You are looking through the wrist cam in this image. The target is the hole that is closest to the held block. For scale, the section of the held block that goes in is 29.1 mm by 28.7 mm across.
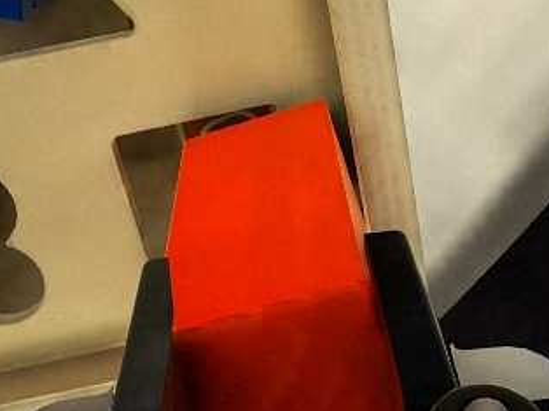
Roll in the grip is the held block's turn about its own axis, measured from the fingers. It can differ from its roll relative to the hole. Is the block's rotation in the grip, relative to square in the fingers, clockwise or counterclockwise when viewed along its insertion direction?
Counterclockwise
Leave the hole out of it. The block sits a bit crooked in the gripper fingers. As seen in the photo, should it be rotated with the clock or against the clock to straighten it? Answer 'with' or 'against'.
with
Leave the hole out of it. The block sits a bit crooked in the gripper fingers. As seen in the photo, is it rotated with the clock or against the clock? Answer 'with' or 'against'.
against
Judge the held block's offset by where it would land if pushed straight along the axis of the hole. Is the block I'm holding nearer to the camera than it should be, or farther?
It's nearer than it should be.
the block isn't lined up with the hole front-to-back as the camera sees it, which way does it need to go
back, away from the camera
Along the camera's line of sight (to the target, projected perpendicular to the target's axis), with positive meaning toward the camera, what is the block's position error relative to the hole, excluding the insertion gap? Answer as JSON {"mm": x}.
{"mm": 6.1}
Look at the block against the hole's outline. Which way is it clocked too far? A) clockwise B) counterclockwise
B
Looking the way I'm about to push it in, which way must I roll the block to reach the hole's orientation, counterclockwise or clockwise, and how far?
Clockwise, 7°.
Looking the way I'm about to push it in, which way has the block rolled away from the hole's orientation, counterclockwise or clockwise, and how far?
Counterclockwise, 7°.
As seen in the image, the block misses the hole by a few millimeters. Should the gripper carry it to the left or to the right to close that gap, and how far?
To the left, 12.9 mm
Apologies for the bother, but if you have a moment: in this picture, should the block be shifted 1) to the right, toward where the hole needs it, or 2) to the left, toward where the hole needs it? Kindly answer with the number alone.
2
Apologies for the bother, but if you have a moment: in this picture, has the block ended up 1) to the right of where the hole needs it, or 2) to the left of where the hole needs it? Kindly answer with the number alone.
1
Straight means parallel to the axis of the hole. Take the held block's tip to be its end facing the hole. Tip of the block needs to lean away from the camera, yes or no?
Yes
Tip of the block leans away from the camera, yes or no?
No
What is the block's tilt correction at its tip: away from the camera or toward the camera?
The tip needs 4° away from the camera.
